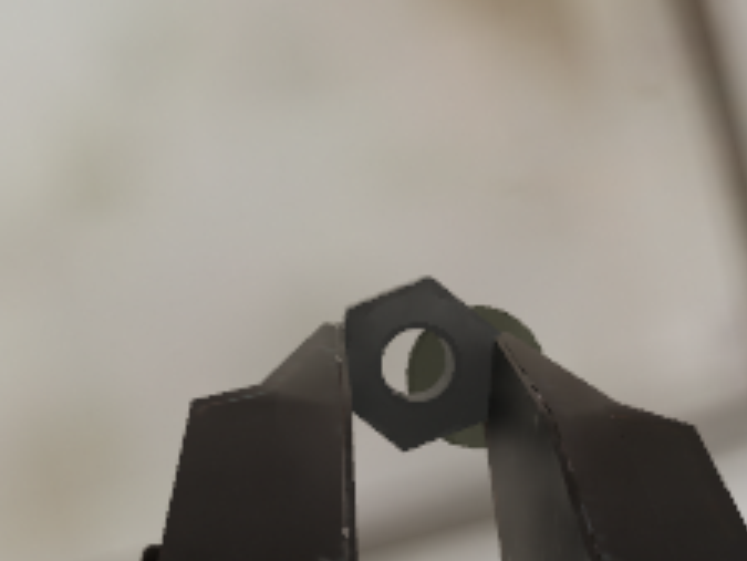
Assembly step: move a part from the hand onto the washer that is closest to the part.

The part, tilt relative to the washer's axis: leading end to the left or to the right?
right
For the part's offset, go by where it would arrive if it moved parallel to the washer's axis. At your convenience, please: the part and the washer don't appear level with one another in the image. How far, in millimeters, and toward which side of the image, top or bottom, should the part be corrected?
Toward the bottom, 2 mm
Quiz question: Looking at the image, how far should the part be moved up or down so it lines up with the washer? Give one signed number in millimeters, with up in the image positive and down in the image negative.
-2 mm
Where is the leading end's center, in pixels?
[411, 359]
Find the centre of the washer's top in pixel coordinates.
[480, 377]
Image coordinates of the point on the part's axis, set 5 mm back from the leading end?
[415, 363]
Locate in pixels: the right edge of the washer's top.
[549, 378]
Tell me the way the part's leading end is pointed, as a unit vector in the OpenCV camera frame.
[0.01, -0.22, 0.97]
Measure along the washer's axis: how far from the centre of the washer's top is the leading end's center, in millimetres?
10 mm
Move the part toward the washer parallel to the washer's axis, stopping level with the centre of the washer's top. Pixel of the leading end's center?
[392, 360]
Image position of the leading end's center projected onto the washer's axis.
[504, 377]
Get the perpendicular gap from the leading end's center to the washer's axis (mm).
10
